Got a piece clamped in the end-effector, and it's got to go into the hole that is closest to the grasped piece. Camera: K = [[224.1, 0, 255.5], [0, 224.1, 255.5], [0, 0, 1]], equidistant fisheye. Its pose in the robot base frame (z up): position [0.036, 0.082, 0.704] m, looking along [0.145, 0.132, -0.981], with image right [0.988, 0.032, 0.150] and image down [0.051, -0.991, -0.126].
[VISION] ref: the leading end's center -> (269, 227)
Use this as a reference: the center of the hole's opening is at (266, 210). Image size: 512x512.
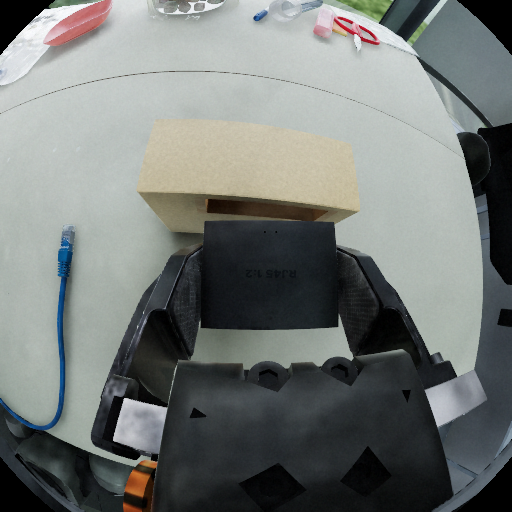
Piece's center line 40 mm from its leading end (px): (269, 317)
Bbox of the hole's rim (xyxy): [204, 198, 329, 221]
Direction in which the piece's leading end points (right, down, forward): [0.01, -0.98, 0.19]
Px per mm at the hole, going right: 2.1
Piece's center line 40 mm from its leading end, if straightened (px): (266, 316)
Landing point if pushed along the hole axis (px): (269, 209)

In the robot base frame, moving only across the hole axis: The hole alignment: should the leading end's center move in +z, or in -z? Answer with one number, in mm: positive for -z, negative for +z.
3

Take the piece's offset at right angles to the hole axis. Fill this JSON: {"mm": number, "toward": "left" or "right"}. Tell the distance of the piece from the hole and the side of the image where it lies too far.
{"mm": 2, "toward": "right"}

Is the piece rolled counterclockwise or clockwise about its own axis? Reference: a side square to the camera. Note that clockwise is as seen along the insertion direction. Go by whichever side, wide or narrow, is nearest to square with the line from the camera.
Clockwise

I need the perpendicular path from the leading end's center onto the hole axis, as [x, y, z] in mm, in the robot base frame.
[-1.1, 0.0, -3.0]

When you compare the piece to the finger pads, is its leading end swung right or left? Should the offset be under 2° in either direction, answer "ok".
ok

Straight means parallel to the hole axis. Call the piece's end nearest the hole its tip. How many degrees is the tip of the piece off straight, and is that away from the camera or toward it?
3.0°, away from the camera

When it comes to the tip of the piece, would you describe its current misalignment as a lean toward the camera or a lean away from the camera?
Away

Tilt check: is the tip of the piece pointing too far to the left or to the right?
left

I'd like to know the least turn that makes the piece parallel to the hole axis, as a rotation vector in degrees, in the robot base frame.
[3, 0, -1]

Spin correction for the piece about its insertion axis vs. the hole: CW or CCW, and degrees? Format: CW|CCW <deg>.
CW 10.3

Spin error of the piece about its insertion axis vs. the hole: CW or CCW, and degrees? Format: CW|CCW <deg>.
CCW 10.3

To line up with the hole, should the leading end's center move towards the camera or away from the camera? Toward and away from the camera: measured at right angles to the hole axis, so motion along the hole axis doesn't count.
Away
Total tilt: 3.4°
